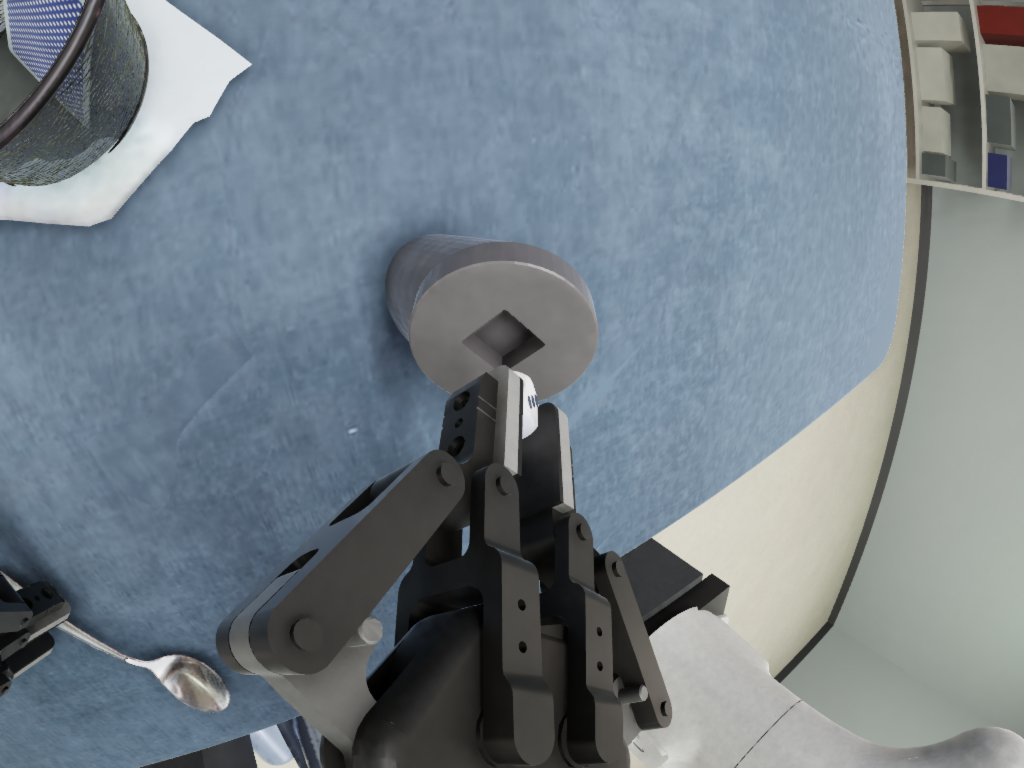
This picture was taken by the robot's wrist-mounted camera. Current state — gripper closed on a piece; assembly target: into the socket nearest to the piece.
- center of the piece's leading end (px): (508, 387)
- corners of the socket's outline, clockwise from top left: (460, 341), (505, 309), (546, 344), (501, 374)
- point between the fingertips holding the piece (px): (512, 418)
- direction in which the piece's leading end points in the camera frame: [0.01, -0.72, 0.70]
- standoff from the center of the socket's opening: 25.3 mm
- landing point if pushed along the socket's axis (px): (509, 338)
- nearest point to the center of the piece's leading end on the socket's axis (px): (502, 392)
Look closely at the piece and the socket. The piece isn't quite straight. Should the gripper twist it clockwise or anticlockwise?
anticlockwise
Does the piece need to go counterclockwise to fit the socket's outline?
Yes
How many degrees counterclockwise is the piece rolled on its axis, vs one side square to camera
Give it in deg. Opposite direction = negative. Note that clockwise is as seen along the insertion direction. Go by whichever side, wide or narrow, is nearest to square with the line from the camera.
18.9
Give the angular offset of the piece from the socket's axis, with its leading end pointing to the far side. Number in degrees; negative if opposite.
-0.5
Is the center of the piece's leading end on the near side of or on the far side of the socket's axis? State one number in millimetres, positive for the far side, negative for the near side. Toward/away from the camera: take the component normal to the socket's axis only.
-2.5
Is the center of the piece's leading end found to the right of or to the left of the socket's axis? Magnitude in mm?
right, 2.0 mm
